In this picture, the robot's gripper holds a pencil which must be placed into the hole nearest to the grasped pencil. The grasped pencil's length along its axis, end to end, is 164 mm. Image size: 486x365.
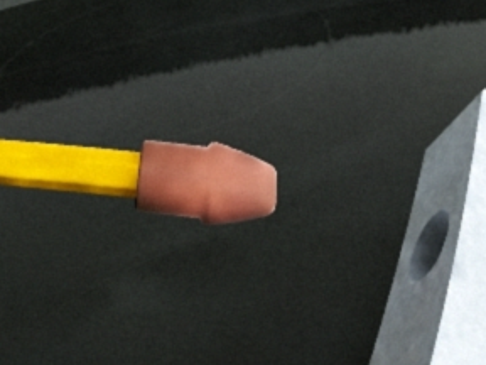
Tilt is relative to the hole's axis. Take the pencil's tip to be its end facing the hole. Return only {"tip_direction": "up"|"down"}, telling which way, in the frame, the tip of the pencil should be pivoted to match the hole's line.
{"tip_direction": "down"}
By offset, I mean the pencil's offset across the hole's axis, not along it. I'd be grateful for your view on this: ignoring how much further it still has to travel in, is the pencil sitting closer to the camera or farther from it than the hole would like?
closer
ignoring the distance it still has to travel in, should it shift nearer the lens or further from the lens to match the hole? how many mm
further from the lens, 3.6 mm
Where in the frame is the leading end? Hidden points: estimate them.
(274, 191)
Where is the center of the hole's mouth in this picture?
(428, 245)
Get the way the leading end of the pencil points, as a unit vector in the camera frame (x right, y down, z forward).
[0.99, 0.11, 0.02]
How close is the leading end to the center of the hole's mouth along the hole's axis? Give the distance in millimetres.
29.4 mm
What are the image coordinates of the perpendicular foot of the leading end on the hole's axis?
(283, 167)
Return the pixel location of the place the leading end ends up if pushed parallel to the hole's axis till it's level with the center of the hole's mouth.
(423, 270)
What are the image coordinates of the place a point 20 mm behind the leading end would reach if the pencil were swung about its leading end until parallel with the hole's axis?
(165, 137)
